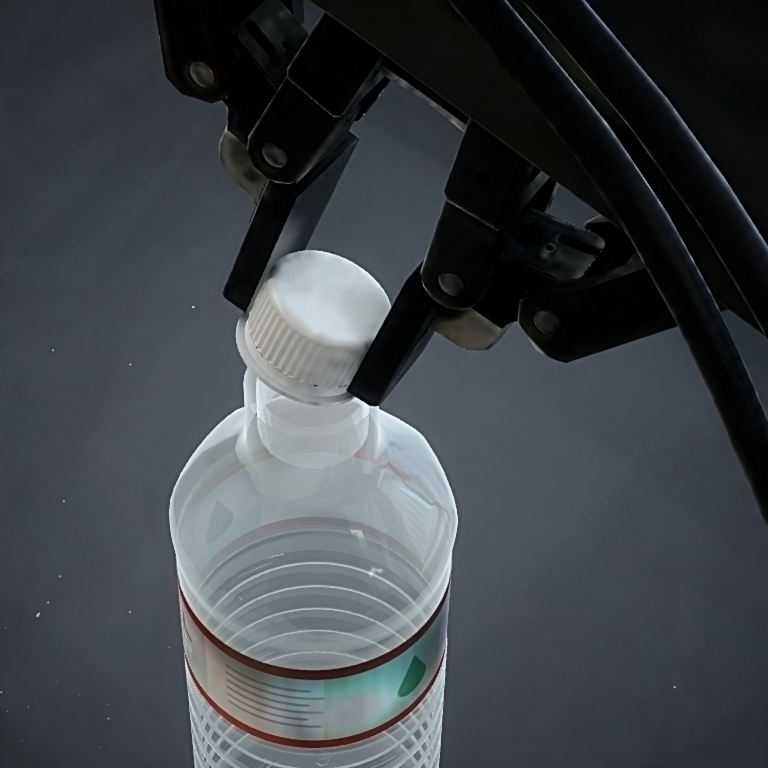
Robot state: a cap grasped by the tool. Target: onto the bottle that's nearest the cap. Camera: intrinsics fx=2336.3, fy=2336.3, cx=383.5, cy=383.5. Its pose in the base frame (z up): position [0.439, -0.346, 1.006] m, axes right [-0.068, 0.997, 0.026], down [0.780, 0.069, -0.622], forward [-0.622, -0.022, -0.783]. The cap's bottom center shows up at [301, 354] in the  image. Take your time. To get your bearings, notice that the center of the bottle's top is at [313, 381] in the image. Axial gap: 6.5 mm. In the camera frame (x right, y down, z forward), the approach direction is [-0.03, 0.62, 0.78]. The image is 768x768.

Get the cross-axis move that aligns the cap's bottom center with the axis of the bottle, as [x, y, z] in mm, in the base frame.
[1.5, 2.4, 0.0]

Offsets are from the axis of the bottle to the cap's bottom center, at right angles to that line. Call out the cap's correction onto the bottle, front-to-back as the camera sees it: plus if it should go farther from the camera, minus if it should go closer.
-1.7 mm

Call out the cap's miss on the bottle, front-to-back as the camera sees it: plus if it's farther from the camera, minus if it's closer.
+1.7 mm

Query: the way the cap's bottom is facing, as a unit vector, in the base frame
[0.13, -0.35, -0.93]

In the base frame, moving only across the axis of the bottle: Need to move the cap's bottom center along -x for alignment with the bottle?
No

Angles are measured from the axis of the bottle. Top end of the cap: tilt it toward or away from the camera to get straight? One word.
toward

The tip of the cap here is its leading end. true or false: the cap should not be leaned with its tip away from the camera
false

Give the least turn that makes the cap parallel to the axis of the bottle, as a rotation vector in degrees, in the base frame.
[20, 8, 0]

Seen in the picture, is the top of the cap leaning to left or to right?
right

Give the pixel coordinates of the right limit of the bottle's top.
[370, 381]

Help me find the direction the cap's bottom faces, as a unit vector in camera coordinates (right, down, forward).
[-0.38, 0.66, 0.65]

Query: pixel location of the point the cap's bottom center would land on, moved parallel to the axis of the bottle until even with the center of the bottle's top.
[301, 375]
